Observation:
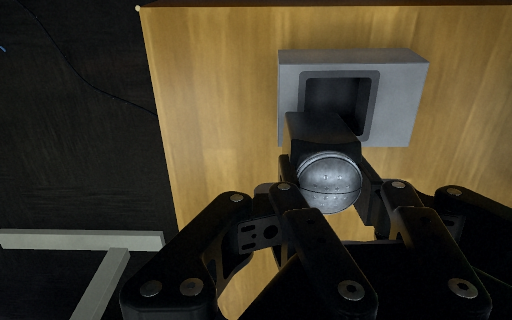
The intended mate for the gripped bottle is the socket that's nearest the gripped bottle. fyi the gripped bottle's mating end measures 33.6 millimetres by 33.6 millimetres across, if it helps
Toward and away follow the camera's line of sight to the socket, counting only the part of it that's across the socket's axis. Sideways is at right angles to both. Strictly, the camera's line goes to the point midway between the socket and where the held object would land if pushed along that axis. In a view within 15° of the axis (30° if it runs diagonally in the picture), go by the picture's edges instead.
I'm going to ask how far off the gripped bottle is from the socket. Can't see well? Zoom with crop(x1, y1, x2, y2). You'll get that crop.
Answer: crop(210, 70, 420, 280)
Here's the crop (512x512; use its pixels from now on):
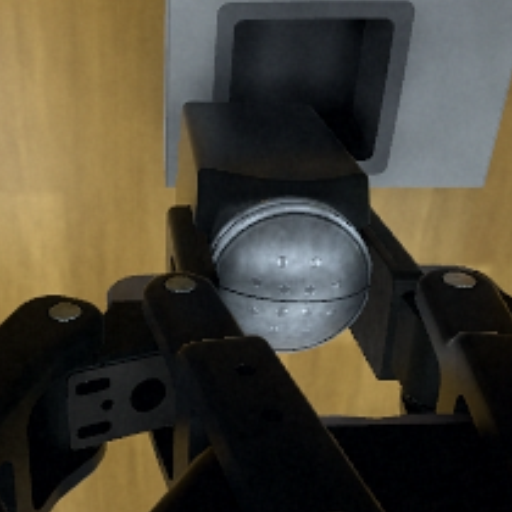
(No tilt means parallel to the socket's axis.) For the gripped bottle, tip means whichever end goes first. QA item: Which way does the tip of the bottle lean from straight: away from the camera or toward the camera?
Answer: The tip leans 6° away from the camera.
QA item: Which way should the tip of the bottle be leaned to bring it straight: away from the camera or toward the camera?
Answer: The tip should be leaned 6° toward the camera.
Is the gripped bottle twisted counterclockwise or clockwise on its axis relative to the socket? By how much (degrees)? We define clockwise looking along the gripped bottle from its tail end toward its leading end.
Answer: clockwise, 3°
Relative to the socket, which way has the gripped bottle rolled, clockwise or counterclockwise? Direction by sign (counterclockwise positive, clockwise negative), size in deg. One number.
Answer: -3
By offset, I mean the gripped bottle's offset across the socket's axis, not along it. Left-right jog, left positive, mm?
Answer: -21 mm
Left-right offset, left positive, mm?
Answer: 21 mm
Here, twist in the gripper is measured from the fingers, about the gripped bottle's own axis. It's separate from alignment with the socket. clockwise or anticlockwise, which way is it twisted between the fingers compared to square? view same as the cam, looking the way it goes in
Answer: clockwise
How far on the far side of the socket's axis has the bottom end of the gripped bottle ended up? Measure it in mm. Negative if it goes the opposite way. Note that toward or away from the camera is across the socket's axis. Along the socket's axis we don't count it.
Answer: 10
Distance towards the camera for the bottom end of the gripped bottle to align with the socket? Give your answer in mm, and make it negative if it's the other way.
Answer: 10
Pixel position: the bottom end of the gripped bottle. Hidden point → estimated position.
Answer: (241, 163)
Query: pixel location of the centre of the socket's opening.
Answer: (306, 93)
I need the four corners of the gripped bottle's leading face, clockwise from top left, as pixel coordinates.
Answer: (181, 98), (314, 103), (297, 223), (173, 219)
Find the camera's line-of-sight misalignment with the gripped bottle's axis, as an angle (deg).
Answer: 22°
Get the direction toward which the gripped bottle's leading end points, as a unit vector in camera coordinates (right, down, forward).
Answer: [0.01, -0.41, 0.91]
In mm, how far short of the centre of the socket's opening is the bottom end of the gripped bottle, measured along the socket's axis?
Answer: 6 mm
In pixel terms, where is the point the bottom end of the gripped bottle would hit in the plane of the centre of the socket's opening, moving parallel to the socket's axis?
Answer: (239, 152)
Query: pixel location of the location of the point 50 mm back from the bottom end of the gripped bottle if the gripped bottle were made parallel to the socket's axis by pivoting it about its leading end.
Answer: (264, 275)
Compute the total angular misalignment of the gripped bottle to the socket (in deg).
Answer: 8°
